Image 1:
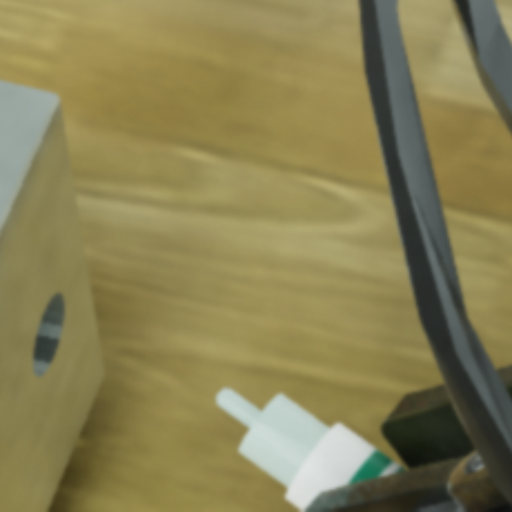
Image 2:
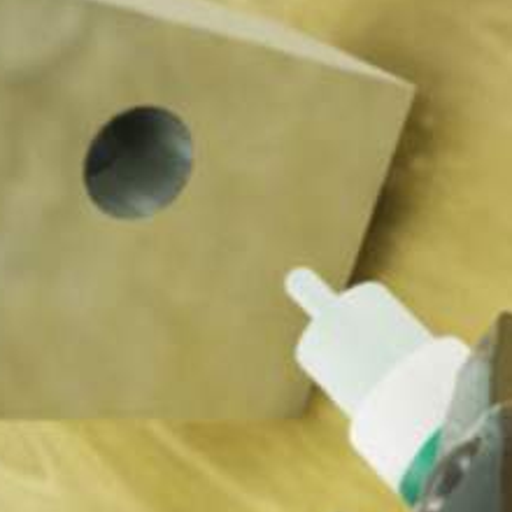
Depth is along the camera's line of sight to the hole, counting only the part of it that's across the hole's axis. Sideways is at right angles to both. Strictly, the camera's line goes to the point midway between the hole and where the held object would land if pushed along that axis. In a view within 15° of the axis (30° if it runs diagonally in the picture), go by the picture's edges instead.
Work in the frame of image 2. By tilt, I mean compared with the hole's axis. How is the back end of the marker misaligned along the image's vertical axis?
Tilted down
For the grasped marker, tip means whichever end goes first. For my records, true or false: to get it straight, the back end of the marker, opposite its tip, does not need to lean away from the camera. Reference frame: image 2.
True
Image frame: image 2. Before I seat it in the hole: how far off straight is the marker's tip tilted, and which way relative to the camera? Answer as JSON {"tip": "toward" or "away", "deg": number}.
{"tip": "toward", "deg": 18}
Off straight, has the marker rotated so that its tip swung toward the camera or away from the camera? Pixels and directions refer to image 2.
Toward the camera
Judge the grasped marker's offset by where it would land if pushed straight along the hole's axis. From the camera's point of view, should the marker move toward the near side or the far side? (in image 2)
Toward the near side.
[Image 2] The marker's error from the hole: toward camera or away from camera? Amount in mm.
Away from camera, 2.1 mm.
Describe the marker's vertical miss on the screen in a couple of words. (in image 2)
Too far down
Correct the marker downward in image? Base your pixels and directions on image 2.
No
